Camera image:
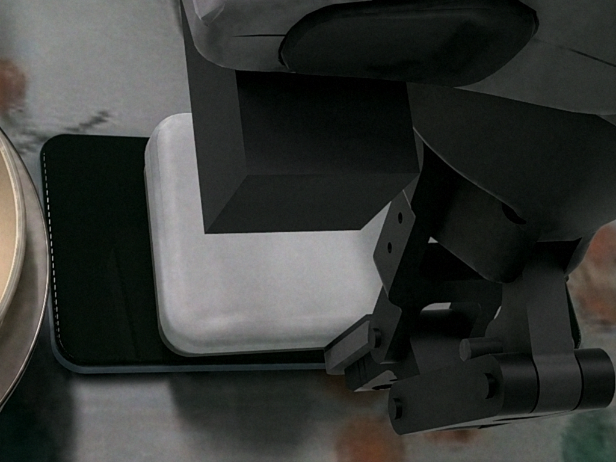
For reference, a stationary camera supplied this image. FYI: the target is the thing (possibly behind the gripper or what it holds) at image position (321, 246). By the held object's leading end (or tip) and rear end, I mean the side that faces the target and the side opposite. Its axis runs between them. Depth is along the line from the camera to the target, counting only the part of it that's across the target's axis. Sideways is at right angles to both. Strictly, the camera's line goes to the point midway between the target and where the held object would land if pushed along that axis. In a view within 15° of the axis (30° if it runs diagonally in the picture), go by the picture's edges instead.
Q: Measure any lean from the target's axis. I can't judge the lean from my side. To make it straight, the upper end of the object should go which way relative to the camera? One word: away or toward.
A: away

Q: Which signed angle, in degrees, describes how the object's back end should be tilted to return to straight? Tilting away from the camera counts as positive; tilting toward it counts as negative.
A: +11°

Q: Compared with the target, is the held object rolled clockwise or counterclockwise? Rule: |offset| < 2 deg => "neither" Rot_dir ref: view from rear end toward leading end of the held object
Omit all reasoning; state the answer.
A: neither

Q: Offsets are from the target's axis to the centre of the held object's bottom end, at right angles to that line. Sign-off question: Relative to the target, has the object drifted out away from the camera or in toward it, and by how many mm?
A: In toward the camera, 10.4 mm

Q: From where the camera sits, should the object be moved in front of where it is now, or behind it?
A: behind
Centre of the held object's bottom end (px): (334, 245)
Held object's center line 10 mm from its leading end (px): (345, 233)
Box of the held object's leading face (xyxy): [141, 145, 519, 358]
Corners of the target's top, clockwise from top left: (37, 129), (530, 151), (590, 356), (56, 365)
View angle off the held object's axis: 26 deg
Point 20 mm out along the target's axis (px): (344, 211)
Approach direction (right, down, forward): [-0.31, 0.50, 0.80]
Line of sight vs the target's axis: 36 deg
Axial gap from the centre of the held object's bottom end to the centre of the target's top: 1.81 cm
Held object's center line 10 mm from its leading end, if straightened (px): (346, 226)
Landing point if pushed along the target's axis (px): (313, 275)
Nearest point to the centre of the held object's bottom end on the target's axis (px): (341, 214)
